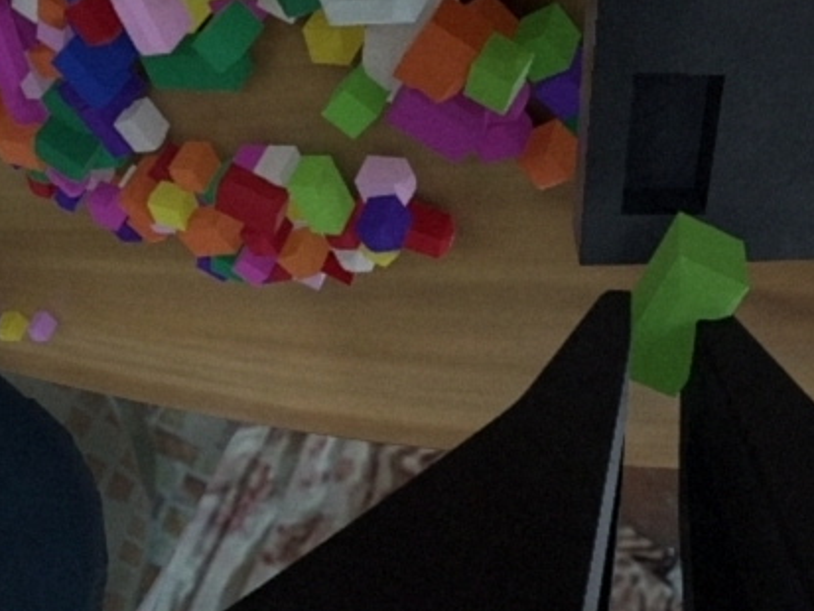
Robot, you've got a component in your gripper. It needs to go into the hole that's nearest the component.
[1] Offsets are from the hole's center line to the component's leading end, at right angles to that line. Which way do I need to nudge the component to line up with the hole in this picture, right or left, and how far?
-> Right, 5.1 mm

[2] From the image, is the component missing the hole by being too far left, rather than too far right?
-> Yes

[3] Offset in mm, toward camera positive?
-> -9.1 mm

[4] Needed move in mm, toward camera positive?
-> 9.1 mm

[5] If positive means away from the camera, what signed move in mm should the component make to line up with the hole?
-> -9.1 mm

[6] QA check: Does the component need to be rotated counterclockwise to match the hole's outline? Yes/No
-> Yes

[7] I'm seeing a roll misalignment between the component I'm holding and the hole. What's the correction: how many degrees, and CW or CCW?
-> 22° CCW

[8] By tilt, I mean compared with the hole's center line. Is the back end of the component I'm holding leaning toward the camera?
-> Yes.

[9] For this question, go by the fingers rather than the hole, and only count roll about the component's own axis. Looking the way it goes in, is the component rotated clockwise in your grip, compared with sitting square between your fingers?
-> Yes

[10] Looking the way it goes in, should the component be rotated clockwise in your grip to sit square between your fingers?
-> No

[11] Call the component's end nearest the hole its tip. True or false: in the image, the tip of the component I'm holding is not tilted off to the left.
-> True

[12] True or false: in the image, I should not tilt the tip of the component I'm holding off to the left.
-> False

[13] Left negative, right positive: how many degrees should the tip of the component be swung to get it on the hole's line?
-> -10°
